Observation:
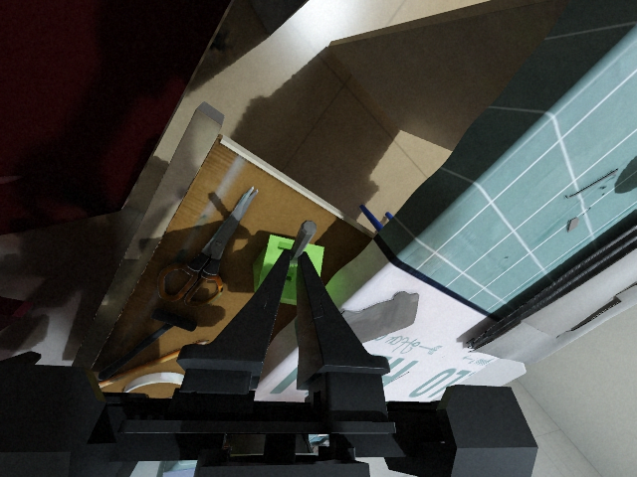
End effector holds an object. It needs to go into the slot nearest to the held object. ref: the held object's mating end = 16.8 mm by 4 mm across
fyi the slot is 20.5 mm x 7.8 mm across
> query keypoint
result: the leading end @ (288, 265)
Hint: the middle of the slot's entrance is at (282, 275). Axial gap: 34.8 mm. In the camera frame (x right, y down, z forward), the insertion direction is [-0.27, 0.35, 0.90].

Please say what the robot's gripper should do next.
Tilt the object's rear end 3 degrees right and 4 degrees up in the image, pivoting on its leading end. Twist it 10 degrees clockwise, as seen from its rear end. Then guide it straight in.

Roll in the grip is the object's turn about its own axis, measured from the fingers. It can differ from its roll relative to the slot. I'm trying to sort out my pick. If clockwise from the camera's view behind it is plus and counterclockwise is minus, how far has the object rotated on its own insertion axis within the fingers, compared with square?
-6°

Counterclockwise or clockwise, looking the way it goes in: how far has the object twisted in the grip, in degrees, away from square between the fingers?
counterclockwise, 6 degrees
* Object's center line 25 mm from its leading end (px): (292, 258)
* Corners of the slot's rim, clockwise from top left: (272, 268), (294, 273), (293, 281), (270, 277)
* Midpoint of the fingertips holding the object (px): (295, 253)
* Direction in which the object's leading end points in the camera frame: [-0.22, 0.29, 0.93]
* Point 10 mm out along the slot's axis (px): (284, 272)
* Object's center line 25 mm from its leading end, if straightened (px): (294, 255)
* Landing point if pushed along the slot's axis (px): (282, 274)
